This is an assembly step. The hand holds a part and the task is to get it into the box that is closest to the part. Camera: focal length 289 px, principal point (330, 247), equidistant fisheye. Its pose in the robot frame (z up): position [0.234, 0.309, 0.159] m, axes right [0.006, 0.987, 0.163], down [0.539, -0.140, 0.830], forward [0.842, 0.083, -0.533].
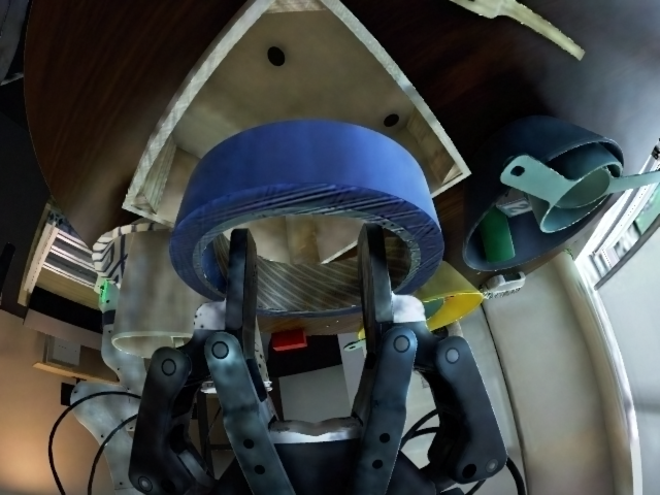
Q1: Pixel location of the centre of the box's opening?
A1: (300, 181)

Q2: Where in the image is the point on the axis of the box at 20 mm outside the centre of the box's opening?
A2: (305, 214)

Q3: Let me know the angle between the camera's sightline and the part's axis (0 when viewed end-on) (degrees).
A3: 54

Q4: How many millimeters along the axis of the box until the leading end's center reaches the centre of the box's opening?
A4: 25 mm

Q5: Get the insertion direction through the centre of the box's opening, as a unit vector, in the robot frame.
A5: [0.00, 0.00, -1.00]

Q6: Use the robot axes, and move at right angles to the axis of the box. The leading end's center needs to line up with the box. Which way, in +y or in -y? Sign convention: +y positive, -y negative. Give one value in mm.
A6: 0

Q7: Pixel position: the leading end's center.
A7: (306, 220)

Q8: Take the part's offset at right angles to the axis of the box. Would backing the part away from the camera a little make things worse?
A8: No

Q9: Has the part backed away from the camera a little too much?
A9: No

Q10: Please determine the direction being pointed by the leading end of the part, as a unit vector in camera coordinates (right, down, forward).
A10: [-0.05, -0.86, 0.51]

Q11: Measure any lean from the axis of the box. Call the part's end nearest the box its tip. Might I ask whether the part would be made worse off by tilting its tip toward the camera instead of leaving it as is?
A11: Yes

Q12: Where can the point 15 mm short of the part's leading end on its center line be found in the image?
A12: (306, 253)

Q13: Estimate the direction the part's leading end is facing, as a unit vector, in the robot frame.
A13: [-0.03, 0.12, -0.99]

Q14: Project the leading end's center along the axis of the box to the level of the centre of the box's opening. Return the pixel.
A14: (300, 178)

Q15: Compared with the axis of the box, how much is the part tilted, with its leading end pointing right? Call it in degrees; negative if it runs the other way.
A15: 7

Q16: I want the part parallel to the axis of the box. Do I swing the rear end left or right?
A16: Right
